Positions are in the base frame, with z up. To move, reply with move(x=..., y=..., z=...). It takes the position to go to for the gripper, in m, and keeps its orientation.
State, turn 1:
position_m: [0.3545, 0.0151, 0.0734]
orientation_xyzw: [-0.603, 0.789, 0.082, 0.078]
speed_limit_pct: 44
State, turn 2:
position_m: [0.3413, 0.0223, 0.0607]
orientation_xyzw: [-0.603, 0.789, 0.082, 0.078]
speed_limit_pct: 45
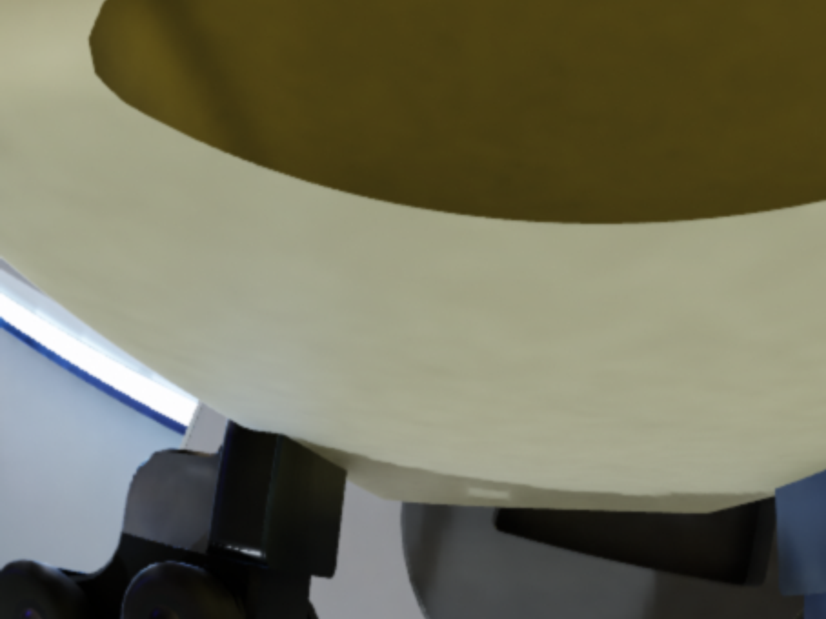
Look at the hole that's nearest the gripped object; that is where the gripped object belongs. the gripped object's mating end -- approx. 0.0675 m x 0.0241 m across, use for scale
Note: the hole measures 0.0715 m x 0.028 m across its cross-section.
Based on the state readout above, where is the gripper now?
[0.3413, 0.0223, 0.0607]

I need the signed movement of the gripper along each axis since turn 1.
[-0.0132, 0.0072, -0.0127]
